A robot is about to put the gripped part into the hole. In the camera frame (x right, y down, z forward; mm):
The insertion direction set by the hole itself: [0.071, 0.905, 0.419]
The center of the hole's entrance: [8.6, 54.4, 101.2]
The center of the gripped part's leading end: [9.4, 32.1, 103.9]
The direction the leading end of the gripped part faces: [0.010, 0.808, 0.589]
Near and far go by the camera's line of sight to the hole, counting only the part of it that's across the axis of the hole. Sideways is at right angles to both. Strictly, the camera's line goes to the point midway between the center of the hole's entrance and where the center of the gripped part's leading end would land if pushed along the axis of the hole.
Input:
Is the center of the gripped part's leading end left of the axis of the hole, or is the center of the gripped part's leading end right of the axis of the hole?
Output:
right
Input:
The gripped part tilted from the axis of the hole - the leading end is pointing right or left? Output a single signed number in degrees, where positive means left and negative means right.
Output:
3.9
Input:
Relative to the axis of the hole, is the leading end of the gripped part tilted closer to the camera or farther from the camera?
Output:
farther
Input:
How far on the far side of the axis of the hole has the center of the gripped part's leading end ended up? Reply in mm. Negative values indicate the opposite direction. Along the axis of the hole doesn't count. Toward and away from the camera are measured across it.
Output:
11.9
